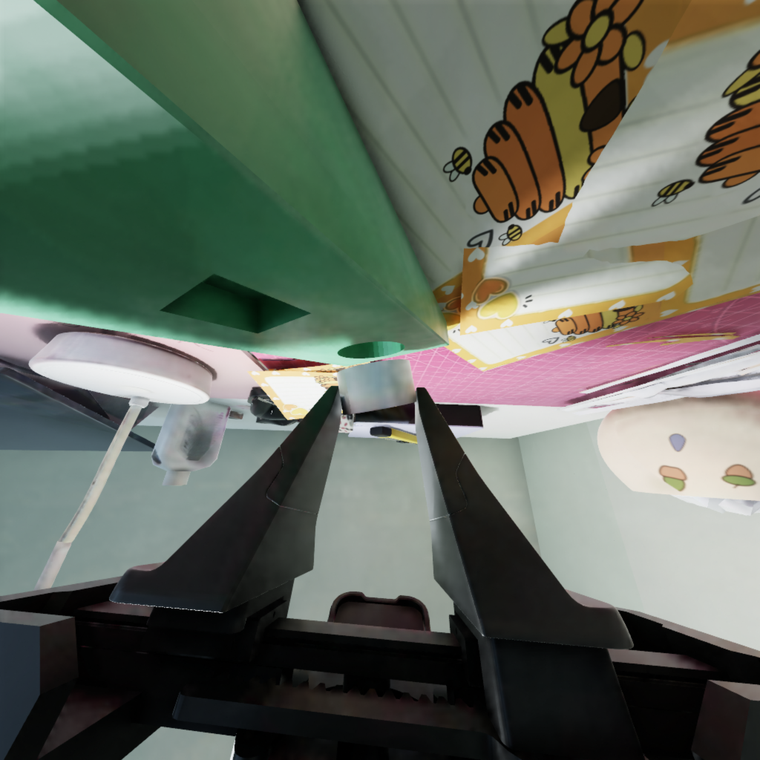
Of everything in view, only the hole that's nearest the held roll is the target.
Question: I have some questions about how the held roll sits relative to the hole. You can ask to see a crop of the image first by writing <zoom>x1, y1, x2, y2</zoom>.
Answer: <zoom>280, 260, 440, 420</zoom>
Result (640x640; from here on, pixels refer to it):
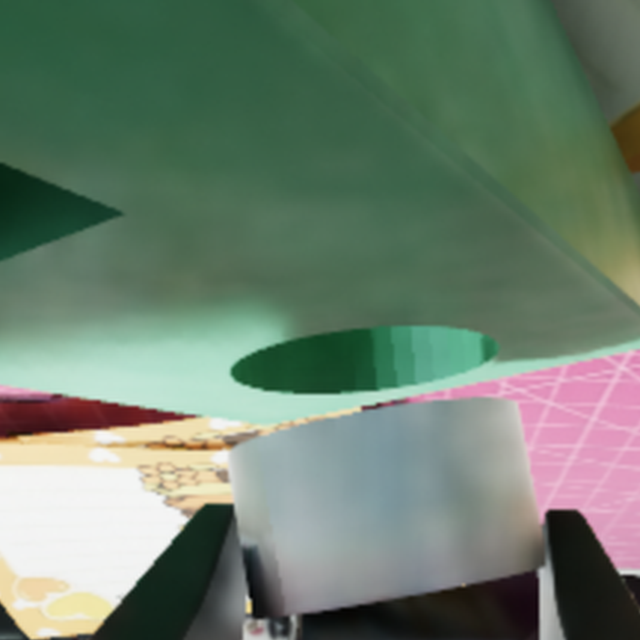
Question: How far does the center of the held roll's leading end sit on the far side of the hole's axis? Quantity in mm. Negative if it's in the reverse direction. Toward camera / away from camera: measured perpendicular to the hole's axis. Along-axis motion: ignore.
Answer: -10.9
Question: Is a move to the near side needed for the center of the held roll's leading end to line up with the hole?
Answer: no
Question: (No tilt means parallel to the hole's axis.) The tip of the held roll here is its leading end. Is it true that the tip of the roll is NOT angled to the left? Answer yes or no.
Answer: no
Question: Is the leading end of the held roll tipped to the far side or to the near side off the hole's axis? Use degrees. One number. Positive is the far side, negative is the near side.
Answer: -1
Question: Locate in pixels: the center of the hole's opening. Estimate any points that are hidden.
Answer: (365, 364)
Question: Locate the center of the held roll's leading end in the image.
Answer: (373, 433)
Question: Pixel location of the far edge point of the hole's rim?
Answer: (368, 391)
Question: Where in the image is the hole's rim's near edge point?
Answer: (361, 328)
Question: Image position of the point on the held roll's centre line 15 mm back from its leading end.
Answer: (395, 559)
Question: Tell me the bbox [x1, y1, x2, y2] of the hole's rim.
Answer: [229, 326, 499, 394]
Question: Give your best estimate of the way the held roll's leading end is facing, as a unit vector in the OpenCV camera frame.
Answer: [-0.18, -0.98, 0.08]
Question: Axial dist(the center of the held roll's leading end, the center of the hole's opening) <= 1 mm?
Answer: no
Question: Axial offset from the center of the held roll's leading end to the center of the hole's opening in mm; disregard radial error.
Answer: 10.9 mm
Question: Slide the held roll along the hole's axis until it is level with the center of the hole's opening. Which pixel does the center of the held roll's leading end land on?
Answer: (364, 343)
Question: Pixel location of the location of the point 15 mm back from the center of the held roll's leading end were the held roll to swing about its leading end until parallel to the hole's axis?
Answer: (385, 560)
